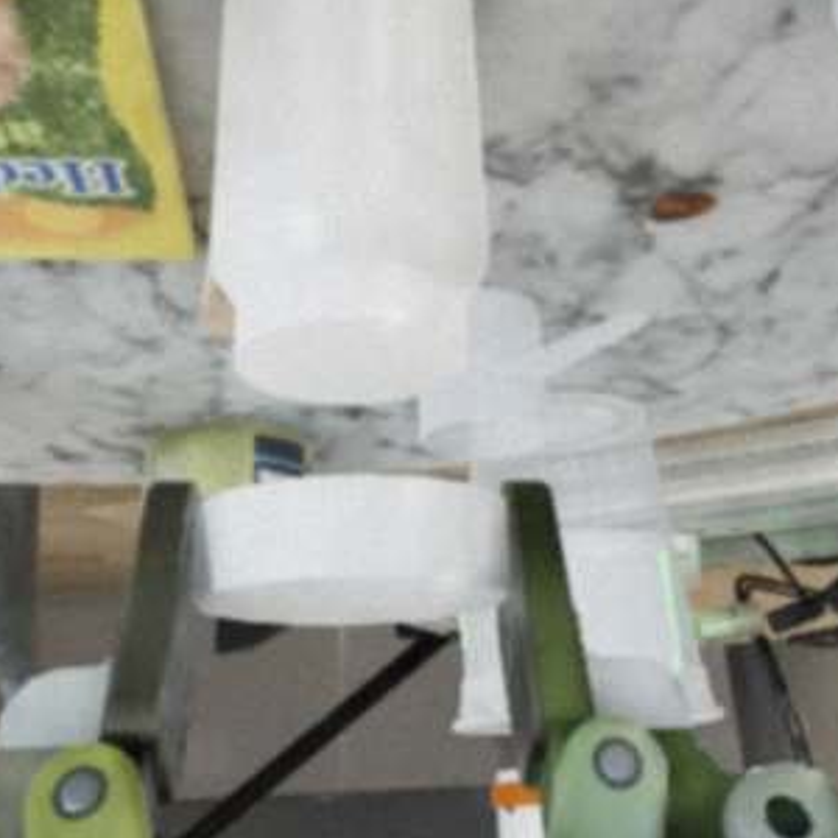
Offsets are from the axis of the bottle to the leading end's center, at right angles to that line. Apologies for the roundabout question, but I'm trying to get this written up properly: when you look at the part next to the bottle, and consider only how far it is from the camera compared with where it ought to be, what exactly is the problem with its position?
It's too close to the camera
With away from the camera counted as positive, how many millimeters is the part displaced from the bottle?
-17 mm
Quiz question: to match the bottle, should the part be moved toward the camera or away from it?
Away from it
